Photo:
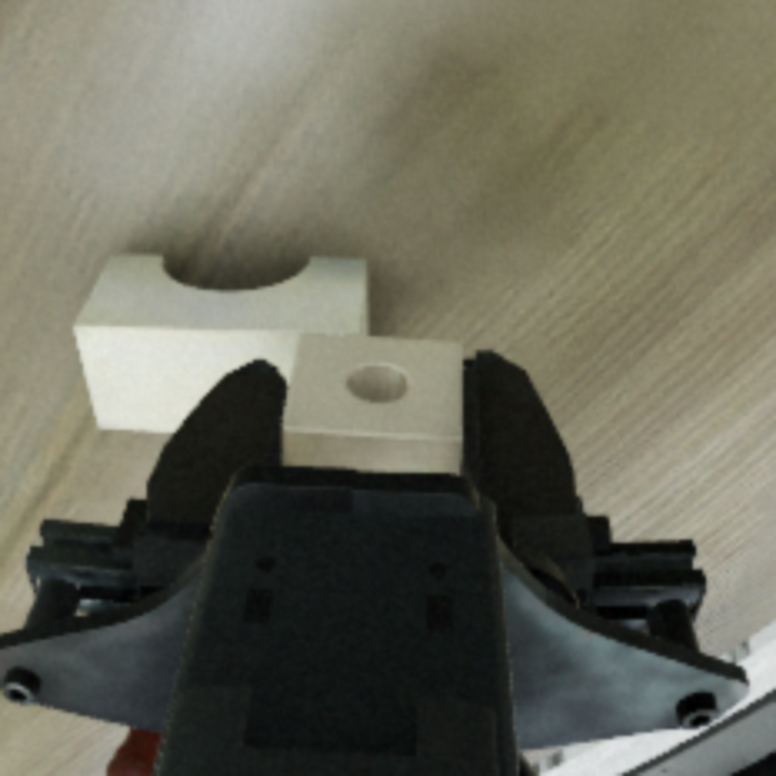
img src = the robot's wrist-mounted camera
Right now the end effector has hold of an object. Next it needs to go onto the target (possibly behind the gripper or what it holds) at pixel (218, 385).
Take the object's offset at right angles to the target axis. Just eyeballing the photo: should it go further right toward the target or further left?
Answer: It should go further left.
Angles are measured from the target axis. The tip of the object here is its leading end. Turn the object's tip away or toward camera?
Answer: toward
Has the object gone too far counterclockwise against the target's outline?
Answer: No
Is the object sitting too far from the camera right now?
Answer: No
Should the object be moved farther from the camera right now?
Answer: Yes
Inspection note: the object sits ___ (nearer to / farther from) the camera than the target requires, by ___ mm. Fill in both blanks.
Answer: Nearer to, 14.9 mm
